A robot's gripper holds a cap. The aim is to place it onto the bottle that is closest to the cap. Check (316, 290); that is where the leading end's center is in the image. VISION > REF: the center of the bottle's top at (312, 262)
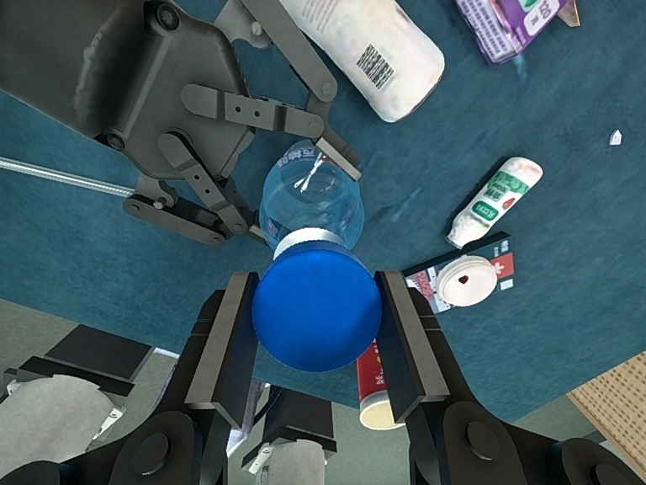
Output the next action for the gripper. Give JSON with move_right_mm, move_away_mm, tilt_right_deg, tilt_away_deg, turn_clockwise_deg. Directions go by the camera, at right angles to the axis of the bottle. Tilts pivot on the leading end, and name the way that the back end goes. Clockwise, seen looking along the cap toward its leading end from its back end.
{"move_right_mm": -1.5, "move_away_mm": -3.4, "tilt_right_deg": 0, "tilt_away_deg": 19, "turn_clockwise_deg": 0}
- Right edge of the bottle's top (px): (351, 262)
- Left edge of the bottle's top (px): (273, 263)
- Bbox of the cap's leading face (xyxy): [263, 239, 368, 338]
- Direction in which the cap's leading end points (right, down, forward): [-0.05, -0.16, 0.99]
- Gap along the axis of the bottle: 14.5 mm
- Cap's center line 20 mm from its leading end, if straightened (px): (317, 333)
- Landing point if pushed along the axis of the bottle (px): (316, 269)
